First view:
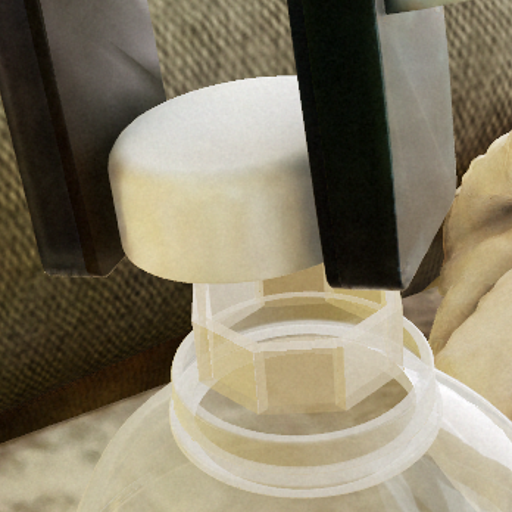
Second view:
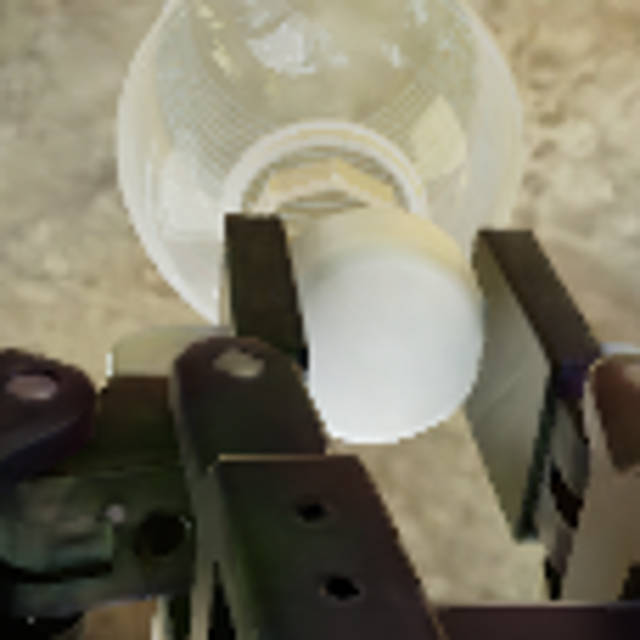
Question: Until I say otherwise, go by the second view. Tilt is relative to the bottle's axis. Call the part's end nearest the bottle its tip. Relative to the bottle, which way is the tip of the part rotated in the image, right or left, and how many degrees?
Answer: Left, 5 degrees
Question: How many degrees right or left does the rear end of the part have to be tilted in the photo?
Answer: 5° left.
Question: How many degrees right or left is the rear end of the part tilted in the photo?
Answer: 5° right.
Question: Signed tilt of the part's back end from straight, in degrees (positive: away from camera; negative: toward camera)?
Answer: +4°
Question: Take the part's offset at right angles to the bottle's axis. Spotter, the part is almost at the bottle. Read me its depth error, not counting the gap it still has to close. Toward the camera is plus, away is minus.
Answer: -4.9 mm
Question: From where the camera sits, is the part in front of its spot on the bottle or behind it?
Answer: behind
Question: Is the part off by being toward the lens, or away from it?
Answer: Away from the lens, 4.9 mm.
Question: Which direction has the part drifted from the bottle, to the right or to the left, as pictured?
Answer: It has drifted to the right.
